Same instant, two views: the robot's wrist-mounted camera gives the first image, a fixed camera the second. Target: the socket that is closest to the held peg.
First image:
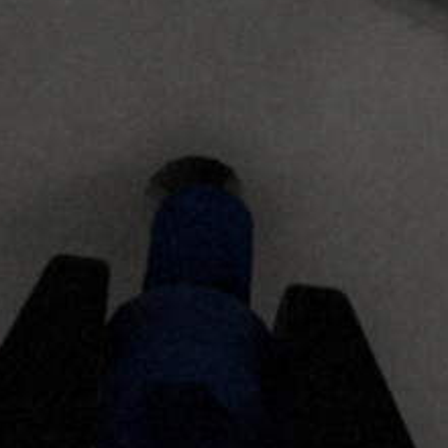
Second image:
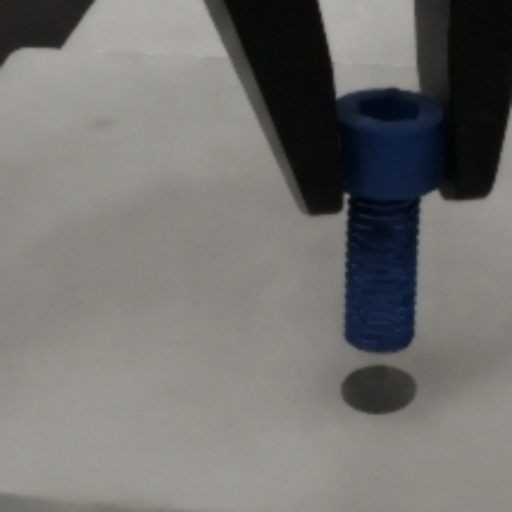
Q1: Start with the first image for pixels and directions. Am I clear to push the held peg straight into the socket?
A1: Not yet. Swing the held peg's rear end 6 degrees to the right and 5 degrees nearer to the camera, pivoting on its leading end. Move the held peg 2 mm further from the camera. Then push it straight in.
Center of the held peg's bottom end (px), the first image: (203, 225)
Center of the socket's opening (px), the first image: (195, 206)
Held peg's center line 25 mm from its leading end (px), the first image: (184, 392)
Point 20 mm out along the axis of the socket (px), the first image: (204, 302)
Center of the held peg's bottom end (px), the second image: (379, 337)
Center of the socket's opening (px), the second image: (378, 388)
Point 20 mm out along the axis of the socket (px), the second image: (374, 250)
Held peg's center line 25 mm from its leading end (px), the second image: (386, 139)
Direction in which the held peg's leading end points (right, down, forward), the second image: [-0.03, 0.90, 0.43]
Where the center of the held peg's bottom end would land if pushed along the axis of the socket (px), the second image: (380, 398)
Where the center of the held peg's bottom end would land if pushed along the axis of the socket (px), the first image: (198, 186)
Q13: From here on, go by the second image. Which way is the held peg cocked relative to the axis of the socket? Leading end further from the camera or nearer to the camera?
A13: Nearer
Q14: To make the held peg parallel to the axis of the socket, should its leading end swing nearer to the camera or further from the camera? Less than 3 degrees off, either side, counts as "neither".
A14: Further
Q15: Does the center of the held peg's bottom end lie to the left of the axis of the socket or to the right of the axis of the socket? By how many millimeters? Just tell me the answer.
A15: 0 mm
